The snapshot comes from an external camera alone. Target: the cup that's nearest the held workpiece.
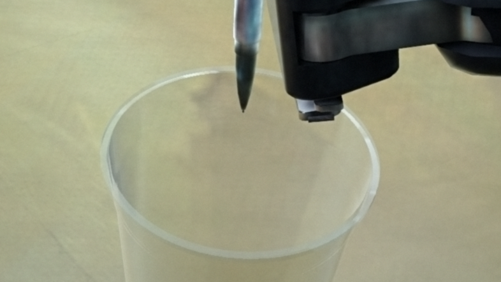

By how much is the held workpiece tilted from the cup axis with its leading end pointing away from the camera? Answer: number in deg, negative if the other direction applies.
-2.7
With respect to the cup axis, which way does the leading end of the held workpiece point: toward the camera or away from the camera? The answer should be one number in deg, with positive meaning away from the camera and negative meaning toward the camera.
-2.7
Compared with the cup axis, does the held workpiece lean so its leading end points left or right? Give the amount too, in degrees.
right, 2.0°
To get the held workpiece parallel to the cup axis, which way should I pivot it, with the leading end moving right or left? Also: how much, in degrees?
left, 2.0°
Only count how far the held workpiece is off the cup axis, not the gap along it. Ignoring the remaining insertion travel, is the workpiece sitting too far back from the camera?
Yes.
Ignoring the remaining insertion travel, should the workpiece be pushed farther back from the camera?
No.
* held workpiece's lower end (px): [243, 112]
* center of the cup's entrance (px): [240, 152]
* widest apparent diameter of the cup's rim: 263 px
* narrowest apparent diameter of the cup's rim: 179 px
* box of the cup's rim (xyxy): [110, 70, 370, 251]
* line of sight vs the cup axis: 46.8°
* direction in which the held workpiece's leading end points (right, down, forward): [-0.03, 0.79, 0.61]
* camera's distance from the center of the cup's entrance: 32.0 cm
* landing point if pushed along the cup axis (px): [242, 121]
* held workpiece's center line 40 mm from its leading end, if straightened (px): [253, 14]
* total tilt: 3.4°
